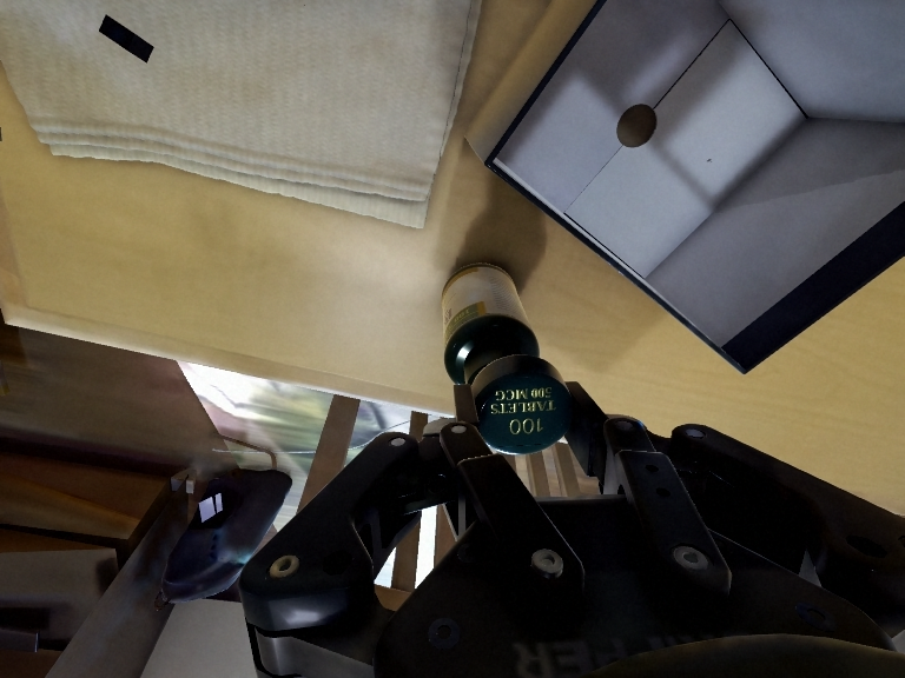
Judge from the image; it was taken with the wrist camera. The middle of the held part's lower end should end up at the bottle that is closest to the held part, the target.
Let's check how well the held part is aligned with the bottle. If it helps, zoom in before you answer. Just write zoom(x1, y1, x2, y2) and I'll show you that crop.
zoom(440, 330, 650, 540)
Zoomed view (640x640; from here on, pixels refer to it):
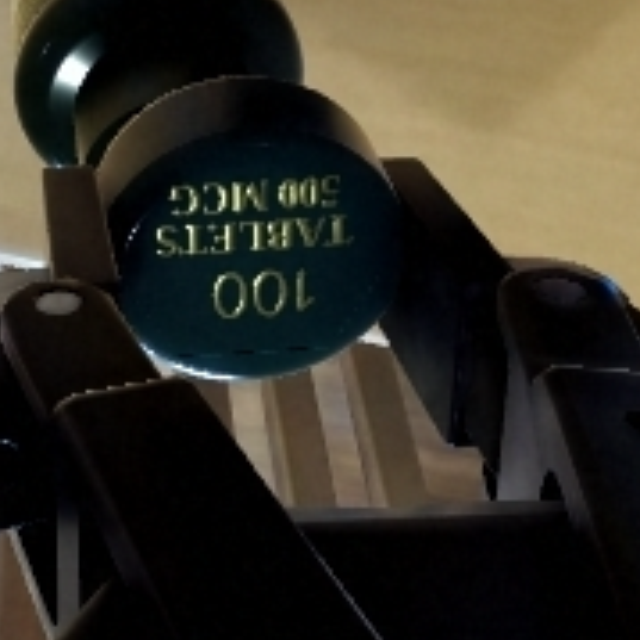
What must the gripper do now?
Tilt the held part's tail end 4 degrees away from the camera, pivoting on its leading end. Shift the held part 7 mm left and 11 mm away from the camera. Then guide it straight on.
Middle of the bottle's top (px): (179, 177)
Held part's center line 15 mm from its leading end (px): (252, 267)
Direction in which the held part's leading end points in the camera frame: [0.00, -0.46, 0.89]
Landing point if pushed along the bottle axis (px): (211, 111)
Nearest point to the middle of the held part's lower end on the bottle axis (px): (199, 267)
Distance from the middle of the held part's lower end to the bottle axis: 13 mm
